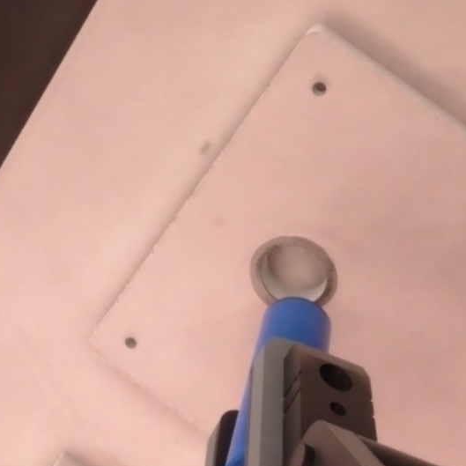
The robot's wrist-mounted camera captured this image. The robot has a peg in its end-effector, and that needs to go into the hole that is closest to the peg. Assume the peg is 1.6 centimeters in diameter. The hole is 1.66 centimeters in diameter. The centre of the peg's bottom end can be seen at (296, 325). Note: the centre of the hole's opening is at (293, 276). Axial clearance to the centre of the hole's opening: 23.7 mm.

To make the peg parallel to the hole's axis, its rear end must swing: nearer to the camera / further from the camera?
nearer

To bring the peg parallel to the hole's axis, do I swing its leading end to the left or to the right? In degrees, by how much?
right, 4.3 deg

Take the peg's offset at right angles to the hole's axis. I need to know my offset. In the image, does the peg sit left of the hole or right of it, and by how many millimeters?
Right of it, 4.4 mm

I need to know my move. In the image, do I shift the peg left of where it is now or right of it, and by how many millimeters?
Left of it, 4.4 mm

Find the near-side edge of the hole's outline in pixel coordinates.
(303, 248)

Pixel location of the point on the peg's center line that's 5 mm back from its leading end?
(294, 338)

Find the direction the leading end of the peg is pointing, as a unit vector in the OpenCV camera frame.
[0.19, -0.42, 0.89]

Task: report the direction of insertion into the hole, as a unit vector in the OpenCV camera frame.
[0.24, -0.32, 0.92]

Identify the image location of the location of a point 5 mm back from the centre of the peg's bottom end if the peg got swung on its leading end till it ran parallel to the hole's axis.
(293, 336)

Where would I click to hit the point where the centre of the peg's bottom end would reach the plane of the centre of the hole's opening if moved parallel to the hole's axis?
(311, 279)
